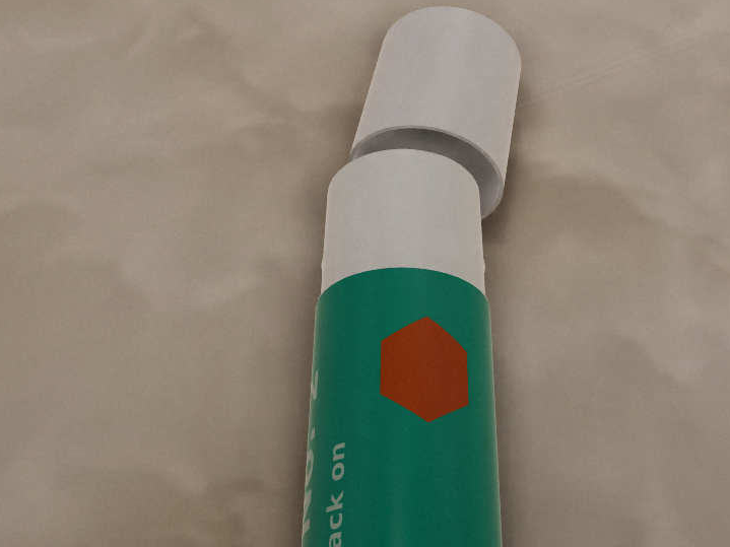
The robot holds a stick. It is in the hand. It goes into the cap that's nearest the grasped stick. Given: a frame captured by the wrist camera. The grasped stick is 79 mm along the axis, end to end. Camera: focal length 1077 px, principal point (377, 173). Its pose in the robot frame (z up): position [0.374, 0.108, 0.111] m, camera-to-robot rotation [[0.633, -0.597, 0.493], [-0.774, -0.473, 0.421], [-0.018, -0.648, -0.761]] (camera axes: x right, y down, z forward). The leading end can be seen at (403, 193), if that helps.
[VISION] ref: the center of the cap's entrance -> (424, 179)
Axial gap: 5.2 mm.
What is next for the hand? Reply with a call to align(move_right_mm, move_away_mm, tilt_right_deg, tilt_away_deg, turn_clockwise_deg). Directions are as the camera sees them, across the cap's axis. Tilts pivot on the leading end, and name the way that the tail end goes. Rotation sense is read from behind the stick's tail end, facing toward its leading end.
align(2.1, 2.9, -10, -2, 0)
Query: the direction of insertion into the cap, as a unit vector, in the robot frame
[0.88, 0.47, 0.00]
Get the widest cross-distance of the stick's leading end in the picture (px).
151
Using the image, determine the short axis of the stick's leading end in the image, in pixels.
88
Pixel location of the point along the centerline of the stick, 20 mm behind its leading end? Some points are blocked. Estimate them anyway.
(402, 346)
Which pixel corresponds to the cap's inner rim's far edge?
(414, 223)
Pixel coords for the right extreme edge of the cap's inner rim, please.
(498, 196)
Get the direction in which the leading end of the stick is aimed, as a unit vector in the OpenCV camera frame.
[0.02, -0.80, 0.60]
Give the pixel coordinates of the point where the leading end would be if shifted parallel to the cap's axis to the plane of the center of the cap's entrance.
(410, 161)
